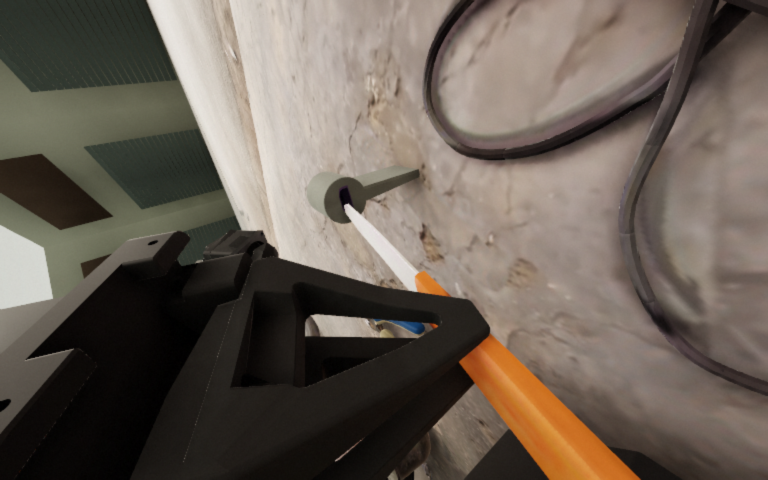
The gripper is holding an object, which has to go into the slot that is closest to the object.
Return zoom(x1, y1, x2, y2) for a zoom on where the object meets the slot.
zoom(310, 150, 410, 250)
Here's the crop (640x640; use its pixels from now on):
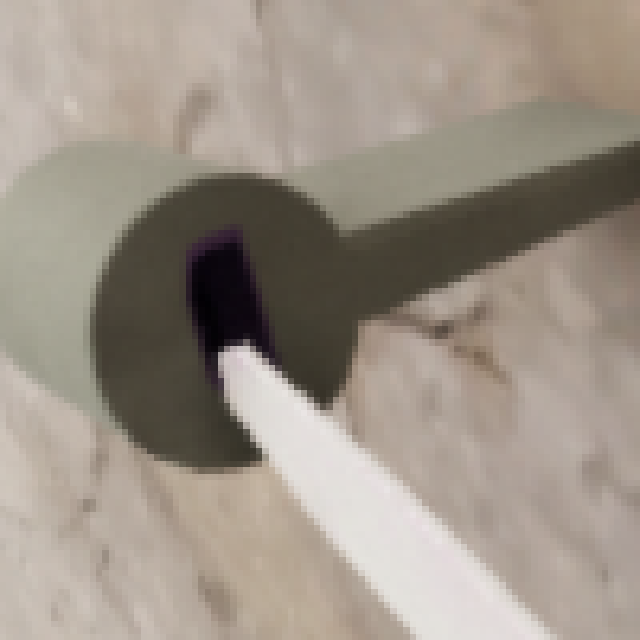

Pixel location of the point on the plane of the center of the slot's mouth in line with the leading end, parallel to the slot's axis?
(216, 370)

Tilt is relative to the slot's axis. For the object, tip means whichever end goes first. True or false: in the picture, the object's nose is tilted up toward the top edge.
True

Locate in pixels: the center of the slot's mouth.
(232, 326)

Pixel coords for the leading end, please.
(228, 376)

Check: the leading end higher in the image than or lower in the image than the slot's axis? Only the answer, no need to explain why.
Lower

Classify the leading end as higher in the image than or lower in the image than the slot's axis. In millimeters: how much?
Lower, 5.5 mm

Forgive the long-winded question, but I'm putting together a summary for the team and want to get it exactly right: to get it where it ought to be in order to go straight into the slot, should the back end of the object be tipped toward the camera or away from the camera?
Away

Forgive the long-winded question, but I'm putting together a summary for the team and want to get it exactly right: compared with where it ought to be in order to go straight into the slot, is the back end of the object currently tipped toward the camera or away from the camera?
Toward
